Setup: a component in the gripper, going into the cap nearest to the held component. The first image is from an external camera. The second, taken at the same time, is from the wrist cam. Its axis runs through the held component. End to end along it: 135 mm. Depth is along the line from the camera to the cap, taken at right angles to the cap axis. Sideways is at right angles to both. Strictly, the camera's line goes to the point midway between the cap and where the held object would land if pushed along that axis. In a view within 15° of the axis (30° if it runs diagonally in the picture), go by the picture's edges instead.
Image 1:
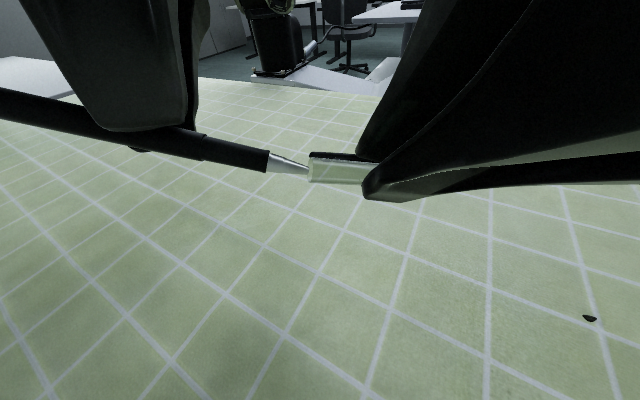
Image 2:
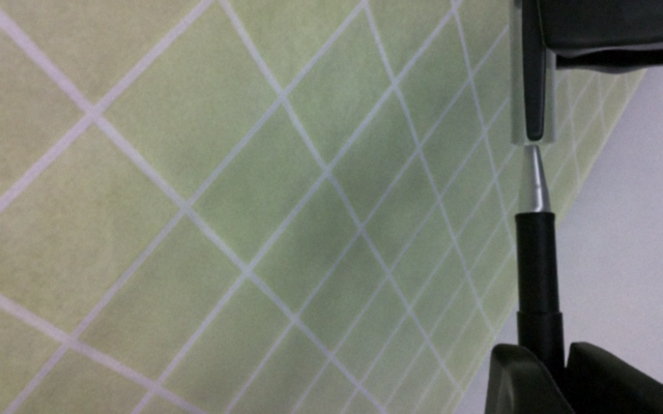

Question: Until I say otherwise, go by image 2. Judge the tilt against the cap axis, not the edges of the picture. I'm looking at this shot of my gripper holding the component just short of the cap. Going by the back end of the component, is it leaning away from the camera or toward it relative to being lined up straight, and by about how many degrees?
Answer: Toward the camera, 8.6°

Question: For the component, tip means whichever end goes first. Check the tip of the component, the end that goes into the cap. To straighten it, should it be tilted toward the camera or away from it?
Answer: Toward the camera

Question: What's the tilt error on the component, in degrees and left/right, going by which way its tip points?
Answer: 2.0° left

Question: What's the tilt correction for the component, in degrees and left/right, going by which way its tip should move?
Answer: 2.0° right

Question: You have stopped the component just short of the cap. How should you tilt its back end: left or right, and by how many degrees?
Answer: Left, 2.0°
